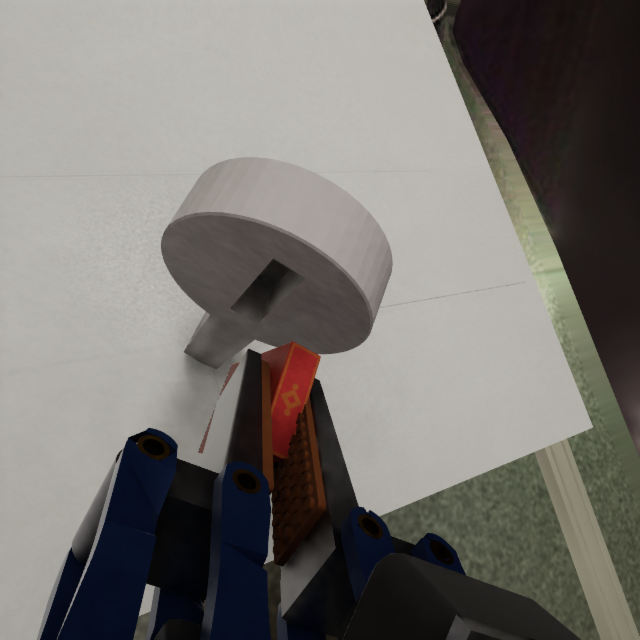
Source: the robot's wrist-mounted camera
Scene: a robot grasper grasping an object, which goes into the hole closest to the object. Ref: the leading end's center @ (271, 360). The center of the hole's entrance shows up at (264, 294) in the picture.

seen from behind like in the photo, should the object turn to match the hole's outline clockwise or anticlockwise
anticlockwise
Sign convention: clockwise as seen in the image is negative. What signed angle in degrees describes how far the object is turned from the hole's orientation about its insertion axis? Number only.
-9
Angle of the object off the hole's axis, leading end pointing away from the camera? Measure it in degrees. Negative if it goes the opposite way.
-2
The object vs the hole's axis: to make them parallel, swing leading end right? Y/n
Yes
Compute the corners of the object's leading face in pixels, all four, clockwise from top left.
(229, 365), (292, 340), (321, 356), (254, 377)
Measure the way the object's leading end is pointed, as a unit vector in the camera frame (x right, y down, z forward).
[0.27, -0.86, 0.43]
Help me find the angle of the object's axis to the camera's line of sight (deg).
70 deg
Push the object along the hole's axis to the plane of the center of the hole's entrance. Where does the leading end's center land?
(294, 309)
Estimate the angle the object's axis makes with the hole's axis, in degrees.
5 deg
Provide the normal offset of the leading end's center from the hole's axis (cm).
1.13 cm
